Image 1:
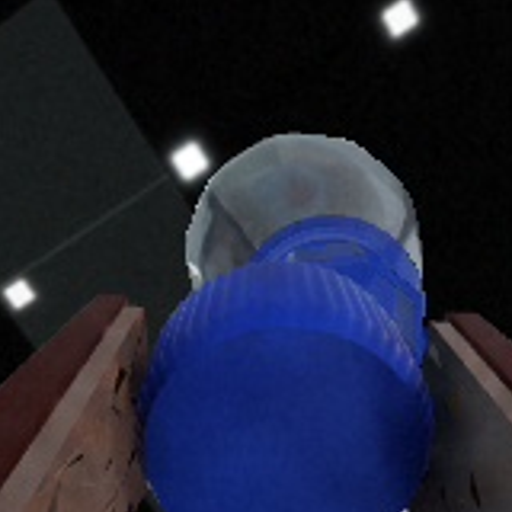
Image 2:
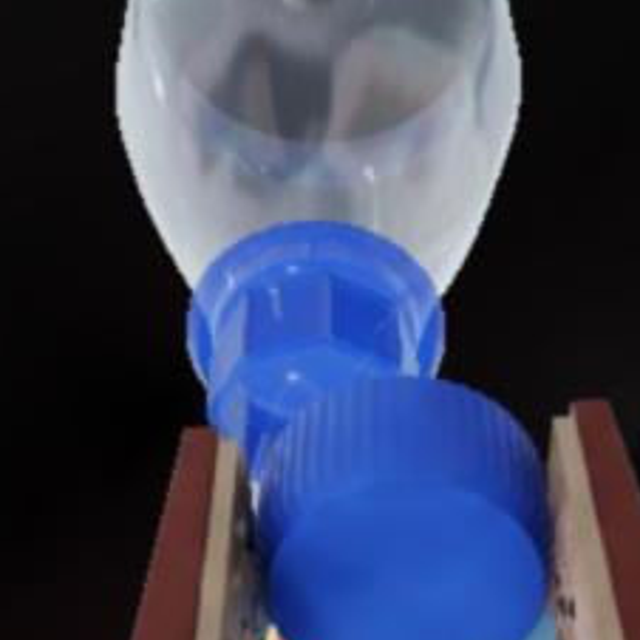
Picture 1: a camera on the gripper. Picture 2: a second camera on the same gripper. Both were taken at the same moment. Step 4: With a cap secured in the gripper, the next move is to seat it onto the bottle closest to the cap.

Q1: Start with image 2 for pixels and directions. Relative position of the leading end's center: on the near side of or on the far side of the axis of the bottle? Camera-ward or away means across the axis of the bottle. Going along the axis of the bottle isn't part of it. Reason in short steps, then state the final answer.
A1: Image 2: leading end at (402, 497), bottle at (315, 421)
Image 1: leading end at (277, 381), bottle at (341, 337)
Let g be the gap along the axis, d the offset away from image 2's camera, and s the offset to the right in image 2
s ≈ 9.5 mm
In image 2 it looks 7.9 mm out along the axis: 0.64 g + 0.77 d - 0.04 s = 7.9
In image 1 it looks 1.6 mm out along the axis: 0.31 g - 0.8 d - 0.51 s = 1.6
Solving: g = 15.4 mm, d = -2.1 mm
Final answer: Near side
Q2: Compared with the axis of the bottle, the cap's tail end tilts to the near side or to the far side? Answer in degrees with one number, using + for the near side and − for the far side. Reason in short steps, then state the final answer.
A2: Leading end at (402, 497)
10 mm back along its center line: (404, 555)
If it were straight, that would be at (405, 564)
The difference has a component of 8.1 px to the near side
At about 6.95 px/mm, that's 8.1 / 6.95 = 1.2 mm
Its tail end leans asin(1.2 / 10) = 7° that way, so its leading end points to the far side
Final answer: 7
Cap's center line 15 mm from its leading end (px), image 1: (282, 451)
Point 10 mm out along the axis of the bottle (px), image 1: (351, 358)
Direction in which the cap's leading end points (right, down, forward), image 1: [0.05, -0.36, 0.93]
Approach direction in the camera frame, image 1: [0.05, -0.25, 0.97]
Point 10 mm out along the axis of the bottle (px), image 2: (314, 479)
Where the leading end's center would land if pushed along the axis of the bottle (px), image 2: (397, 405)
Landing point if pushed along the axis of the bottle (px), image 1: (273, 344)
